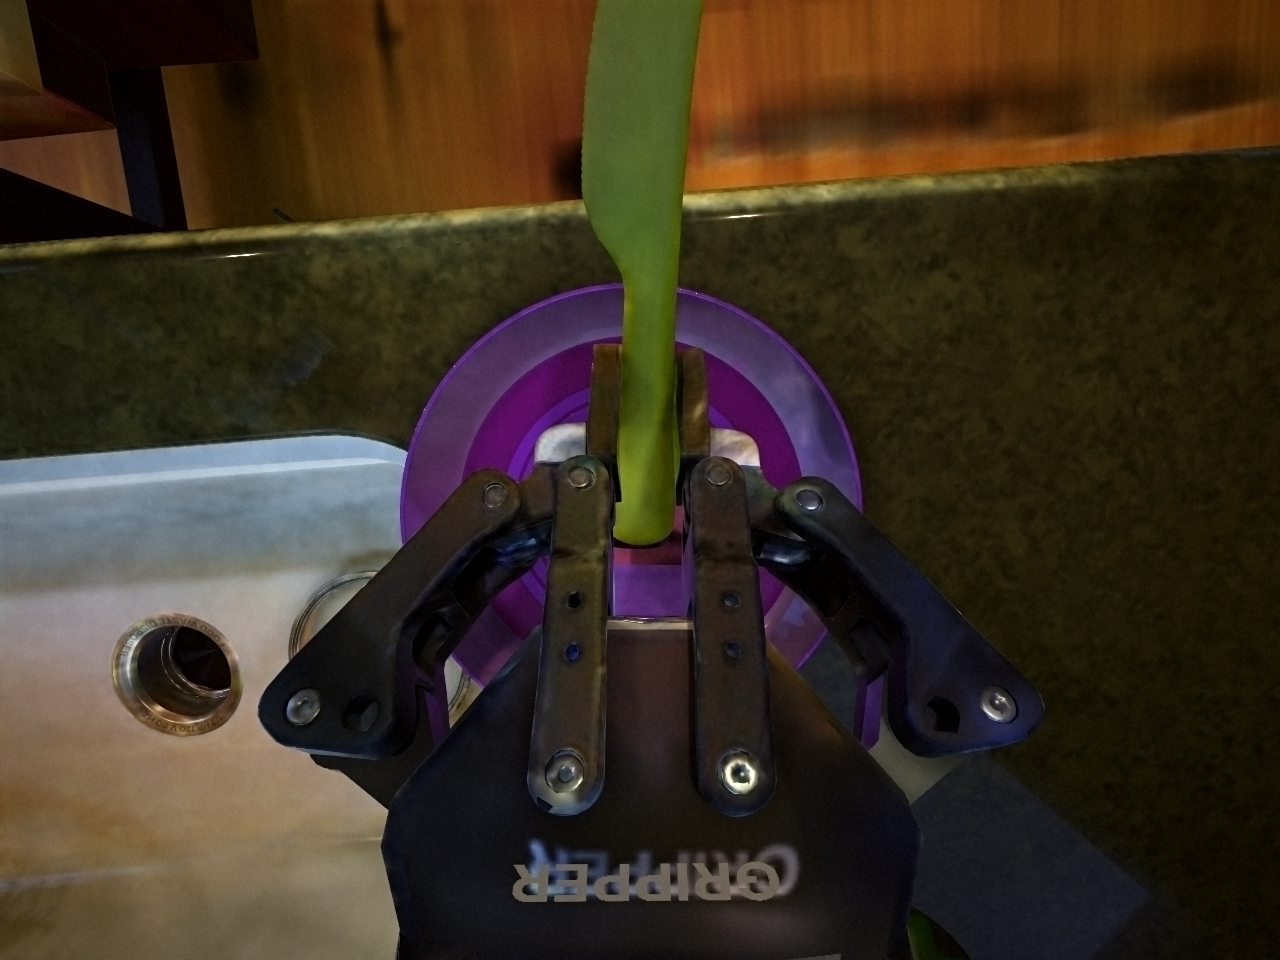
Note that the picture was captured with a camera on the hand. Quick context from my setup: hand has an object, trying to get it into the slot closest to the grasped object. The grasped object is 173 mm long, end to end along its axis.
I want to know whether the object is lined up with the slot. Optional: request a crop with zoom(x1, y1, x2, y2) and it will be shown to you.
zoom(510, 340, 770, 600)
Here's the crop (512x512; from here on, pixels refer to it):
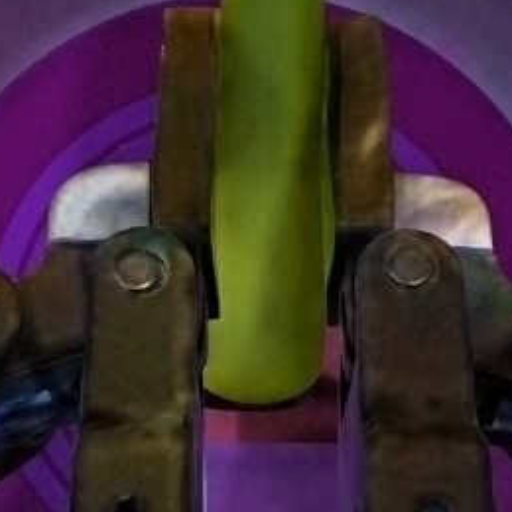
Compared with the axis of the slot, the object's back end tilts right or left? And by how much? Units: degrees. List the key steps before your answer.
Leading end at (254, 398)
50 mm back along its center line: (266, 160)
If it were straight, that would be at (261, 163)
The difference has a component of 5.4 px right
At about 6.81 px/mm, that's 5.4 / 6.81 = 0.8 mm
Its back end leans asin(0.8 / 50) = 1° that way, so its leading end points left
Final answer: 1° right
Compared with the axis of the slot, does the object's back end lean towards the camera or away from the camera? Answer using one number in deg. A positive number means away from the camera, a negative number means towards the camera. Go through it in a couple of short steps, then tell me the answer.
If it were straight, the object would be seen about 43° from end-on
It's seen about 44° from end-on
Its back end leans 44 - 43 = 1° away from the camera, so its leading end points towards the camera
Final answer: +1
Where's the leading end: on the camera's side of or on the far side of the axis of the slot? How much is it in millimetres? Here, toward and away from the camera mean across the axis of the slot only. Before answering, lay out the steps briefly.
Leading end at (254, 398), slot at (244, 387)
Gap along the axis ≈ 0.2 mm
Pushed straight in, it lands at (254, 399)
Its miss has a component of 11.4 px towards the camera
Scale that way ≈ 4.11 px/mm
Offset = 11.4 / 4.11 = 2.8 mm
Final answer: 2.8 mm to the camera's side
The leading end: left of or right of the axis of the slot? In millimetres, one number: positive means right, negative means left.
+1.9
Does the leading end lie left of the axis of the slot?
no
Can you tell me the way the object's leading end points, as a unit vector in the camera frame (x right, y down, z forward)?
[-0.04, 0.77, 0.63]
